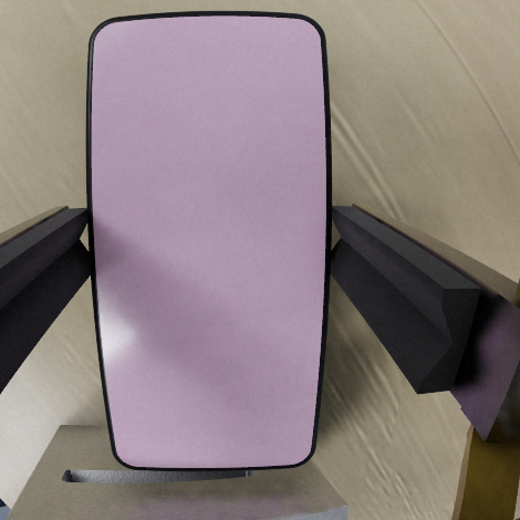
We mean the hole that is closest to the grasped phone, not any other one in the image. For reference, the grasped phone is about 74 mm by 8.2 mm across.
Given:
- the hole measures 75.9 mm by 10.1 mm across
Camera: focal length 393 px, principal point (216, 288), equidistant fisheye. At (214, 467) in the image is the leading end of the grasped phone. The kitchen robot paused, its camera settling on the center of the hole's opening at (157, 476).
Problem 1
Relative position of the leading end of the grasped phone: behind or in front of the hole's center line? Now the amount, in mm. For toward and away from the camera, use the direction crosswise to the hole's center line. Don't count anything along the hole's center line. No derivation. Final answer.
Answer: in front, 7 mm

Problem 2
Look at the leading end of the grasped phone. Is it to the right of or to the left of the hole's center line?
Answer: right

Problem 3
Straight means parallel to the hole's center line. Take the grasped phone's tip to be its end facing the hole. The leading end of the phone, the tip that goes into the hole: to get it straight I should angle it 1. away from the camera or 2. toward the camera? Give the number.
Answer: 2

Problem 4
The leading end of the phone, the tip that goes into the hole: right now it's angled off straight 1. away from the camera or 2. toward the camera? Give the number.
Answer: 1

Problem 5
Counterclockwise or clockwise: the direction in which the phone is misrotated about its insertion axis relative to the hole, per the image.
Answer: clockwise

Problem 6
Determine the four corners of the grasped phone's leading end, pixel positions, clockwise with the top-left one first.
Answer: (128, 459), (300, 457), (304, 469), (124, 471)

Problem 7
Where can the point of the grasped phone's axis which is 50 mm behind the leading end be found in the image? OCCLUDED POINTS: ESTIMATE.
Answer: (211, 341)

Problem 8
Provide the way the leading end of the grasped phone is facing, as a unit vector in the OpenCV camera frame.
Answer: [0.01, 0.98, 0.21]

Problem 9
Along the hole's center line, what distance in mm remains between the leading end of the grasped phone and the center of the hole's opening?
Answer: 7 mm

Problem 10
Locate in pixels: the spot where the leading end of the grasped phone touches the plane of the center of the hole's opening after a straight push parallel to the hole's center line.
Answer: (214, 483)

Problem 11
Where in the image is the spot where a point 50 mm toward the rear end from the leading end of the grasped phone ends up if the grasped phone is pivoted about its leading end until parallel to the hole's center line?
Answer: (212, 335)
